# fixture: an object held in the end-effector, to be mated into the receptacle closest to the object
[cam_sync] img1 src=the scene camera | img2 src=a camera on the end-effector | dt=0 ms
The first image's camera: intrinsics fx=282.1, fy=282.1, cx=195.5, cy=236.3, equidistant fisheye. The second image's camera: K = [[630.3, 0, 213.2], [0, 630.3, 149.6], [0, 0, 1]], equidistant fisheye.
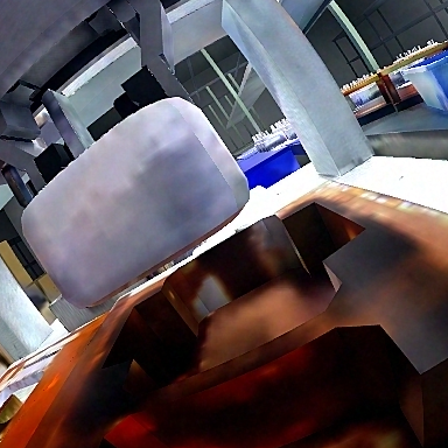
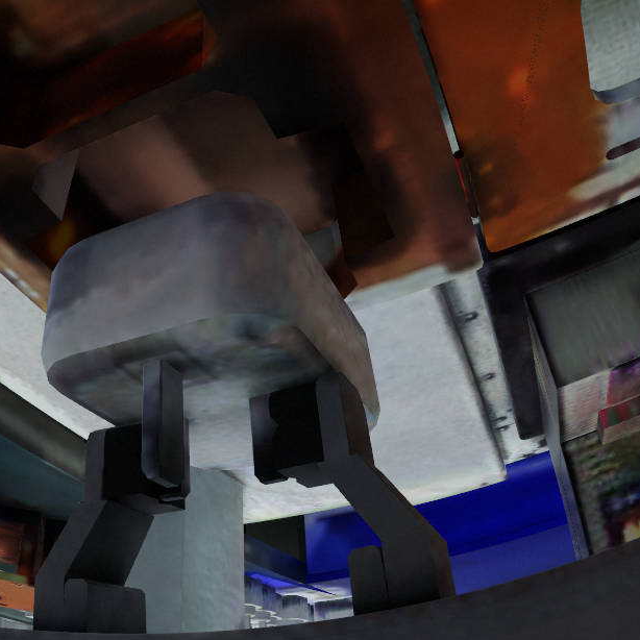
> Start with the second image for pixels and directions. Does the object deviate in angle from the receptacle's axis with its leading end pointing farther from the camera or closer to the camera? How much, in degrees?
closer, 3.2°
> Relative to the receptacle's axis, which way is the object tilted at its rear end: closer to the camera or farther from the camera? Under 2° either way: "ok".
farther
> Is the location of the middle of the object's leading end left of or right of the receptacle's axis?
right
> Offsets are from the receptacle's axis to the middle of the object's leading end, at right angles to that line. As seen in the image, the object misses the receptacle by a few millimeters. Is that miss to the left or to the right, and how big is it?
To the right, 4 mm
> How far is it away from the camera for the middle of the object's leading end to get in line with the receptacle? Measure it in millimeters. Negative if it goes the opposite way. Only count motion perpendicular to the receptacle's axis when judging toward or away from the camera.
1
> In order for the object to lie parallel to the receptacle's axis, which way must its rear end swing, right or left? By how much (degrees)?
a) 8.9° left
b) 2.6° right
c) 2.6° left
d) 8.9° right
c
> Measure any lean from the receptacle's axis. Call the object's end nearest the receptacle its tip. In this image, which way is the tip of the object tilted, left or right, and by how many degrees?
Left, 2.6 degrees
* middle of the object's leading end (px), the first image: (178, 238)
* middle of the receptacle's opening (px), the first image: (219, 280)
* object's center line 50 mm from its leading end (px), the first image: (100, 118)
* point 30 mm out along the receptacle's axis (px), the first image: (170, 207)
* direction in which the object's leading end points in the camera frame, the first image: [0.55, 0.83, 0.12]
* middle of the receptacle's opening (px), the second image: (207, 242)
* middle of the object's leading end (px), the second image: (223, 302)
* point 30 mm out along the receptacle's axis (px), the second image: (205, 337)
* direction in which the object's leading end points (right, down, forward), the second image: [-0.04, -0.68, 0.73]
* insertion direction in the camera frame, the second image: [0.01, -0.64, 0.77]
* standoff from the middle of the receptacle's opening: 20 mm
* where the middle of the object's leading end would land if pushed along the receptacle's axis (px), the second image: (222, 241)
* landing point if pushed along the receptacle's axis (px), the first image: (210, 284)
